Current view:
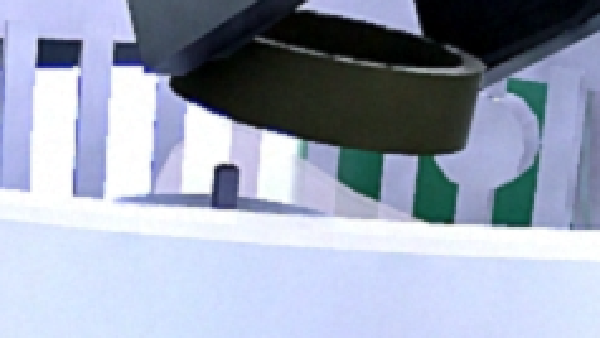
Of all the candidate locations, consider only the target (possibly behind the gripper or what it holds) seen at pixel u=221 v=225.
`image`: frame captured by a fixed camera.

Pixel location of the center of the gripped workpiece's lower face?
x=317, y=111

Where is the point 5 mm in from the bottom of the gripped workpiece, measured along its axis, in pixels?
x=328, y=59

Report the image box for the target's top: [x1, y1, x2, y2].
[66, 192, 378, 266]

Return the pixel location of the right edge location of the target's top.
x=378, y=239

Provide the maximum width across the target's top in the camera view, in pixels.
313 px

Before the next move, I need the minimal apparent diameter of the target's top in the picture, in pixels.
70 px

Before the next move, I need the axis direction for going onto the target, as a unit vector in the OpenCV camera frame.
[-0.07, 0.99, 0.15]

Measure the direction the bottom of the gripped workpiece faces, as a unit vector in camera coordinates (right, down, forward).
[-0.18, 0.96, 0.20]

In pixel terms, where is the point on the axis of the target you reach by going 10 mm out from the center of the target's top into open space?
x=229, y=120

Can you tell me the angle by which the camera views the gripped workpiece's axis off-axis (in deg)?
79°

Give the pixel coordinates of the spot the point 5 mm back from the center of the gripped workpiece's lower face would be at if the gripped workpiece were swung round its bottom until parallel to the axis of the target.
x=321, y=58

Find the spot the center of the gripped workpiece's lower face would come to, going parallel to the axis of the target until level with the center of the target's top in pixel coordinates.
x=307, y=223

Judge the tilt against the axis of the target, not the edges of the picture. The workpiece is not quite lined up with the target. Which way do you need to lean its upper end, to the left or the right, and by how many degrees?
To the left, 7°

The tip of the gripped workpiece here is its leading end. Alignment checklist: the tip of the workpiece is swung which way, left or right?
left

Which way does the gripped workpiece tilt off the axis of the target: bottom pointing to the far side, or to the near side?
far side

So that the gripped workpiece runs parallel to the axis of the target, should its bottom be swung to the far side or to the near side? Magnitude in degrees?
near side, 2°

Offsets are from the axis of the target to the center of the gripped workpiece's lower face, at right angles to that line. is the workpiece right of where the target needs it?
yes

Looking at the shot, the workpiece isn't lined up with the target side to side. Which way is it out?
Right

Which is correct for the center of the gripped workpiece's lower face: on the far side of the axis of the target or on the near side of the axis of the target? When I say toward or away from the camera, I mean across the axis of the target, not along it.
far side

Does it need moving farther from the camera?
No.
